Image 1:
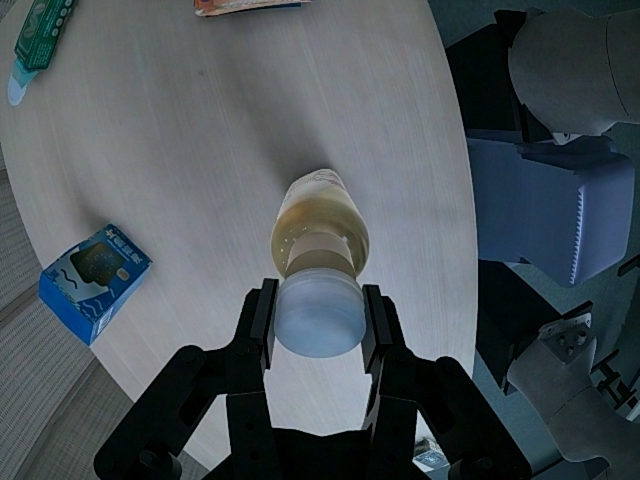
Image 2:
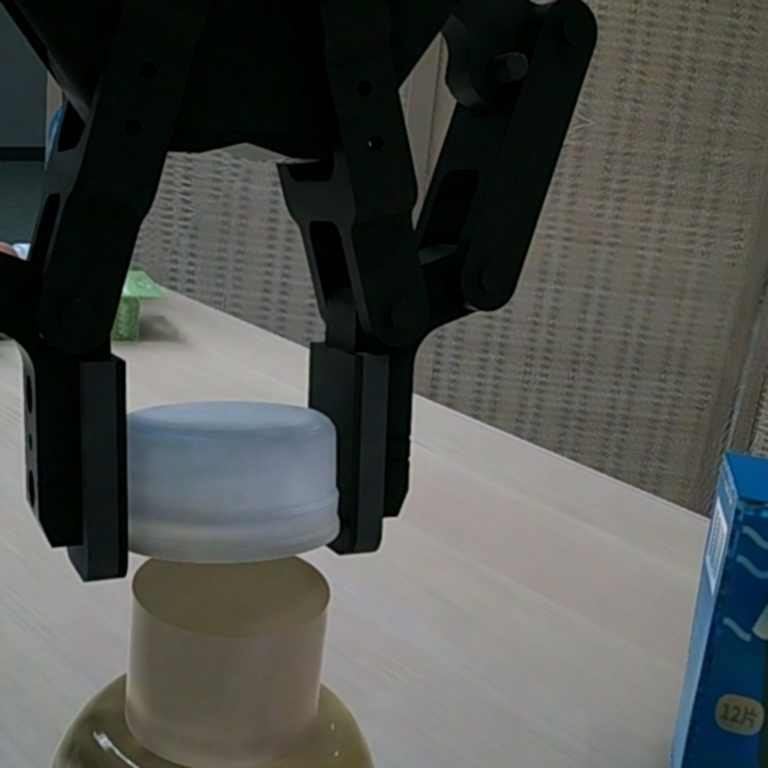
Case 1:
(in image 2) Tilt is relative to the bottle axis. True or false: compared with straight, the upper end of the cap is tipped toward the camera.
False
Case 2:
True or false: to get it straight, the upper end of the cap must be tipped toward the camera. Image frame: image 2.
True
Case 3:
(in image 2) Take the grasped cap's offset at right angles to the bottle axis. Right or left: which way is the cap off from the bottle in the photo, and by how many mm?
Left, 2.0 mm
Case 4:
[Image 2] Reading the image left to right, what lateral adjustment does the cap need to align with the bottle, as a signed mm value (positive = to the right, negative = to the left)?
+2.0 mm
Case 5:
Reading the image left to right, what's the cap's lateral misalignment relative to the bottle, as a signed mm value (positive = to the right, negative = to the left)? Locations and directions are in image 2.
-2.0 mm
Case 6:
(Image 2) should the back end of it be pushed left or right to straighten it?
right
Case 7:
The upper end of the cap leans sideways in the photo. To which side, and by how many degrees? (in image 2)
Left, 5°
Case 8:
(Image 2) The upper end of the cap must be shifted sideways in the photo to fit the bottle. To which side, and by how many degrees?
Right, 5°
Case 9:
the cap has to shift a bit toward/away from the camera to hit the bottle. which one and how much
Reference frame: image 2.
toward, 5.2 mm
